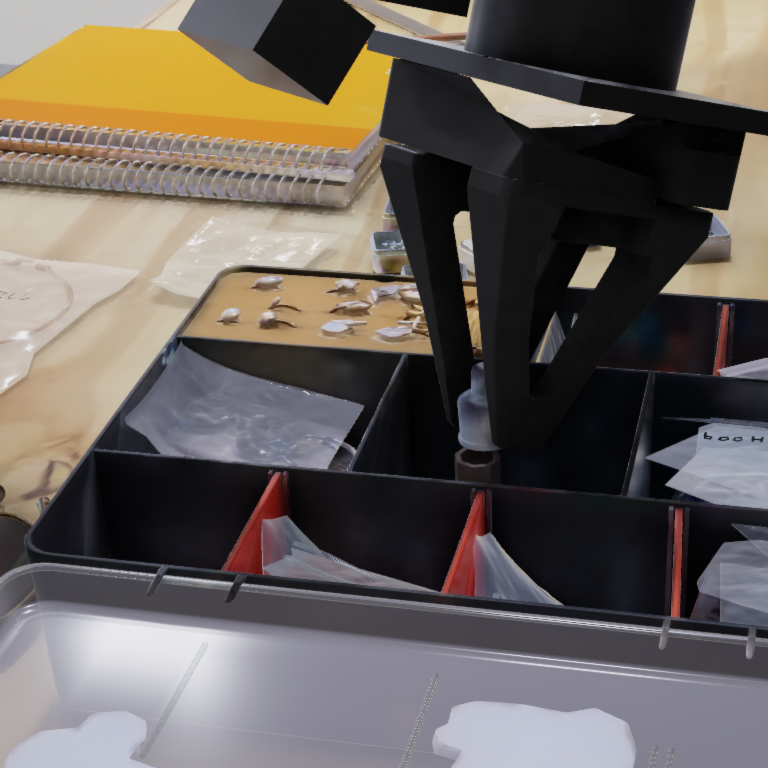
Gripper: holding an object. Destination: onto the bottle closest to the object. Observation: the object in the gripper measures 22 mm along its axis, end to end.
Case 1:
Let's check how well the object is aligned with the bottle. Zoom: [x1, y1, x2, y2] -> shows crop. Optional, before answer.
[420, 350, 540, 470]
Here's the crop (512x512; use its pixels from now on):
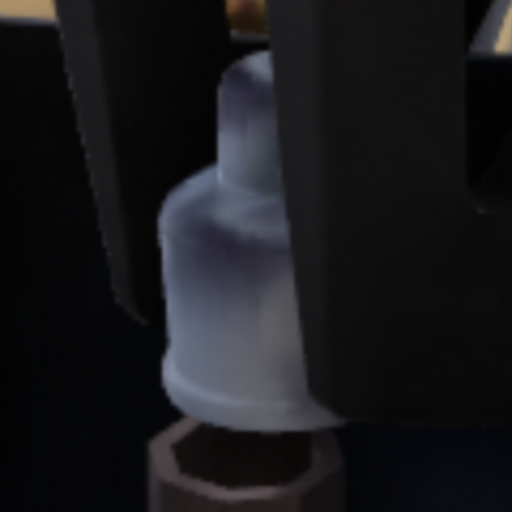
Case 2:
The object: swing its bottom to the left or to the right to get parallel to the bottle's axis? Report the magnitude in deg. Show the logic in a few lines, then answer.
Bottom at (293, 378)
10 mm back along its center line: (283, 236)
If it were straight, that would be at (293, 240)
The difference has a component of 9.8 px to the left
At about 15.67 px/mm, that's 9.8 / 15.67 = 0.6 mm
Its rear end leans asin(0.6 / 10) = 3° that way, so its bottom points to the right
Answer: 3° left
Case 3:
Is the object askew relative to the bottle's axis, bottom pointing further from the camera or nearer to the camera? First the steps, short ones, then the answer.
Bottom at (293, 378)
10 mm back along its center line: (283, 236)
If it were straight, that would be at (293, 240)
The difference has a component of 5.0 px further from the camera
At about 7.29 px/mm, that's 5.0 / 7.29 = 0.7 mm
Its rear end leans asin(0.7 / 10) = 4° that way, so its bottom points nearer to the camera
Answer: Nearer
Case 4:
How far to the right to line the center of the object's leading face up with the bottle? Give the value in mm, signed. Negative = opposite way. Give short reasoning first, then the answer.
Bottom at (293, 378), bottle at (246, 453)
Gap along the axis ≈ 4.2 mm
Pushed straight on, it lands at (293, 434)
Its miss has a component of 47.5 px to the right
Scale that way ≈ 15.52 px/mm
Offset = 47.5 / 15.52 = 3.1 mm
Answer: -3.1
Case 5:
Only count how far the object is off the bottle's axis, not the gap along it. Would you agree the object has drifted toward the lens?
No
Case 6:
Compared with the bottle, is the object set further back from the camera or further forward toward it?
Further back
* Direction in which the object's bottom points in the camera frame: [0.09, 0.92, 0.39]
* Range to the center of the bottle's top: 53.2 cm
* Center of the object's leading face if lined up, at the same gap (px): (245, 396)
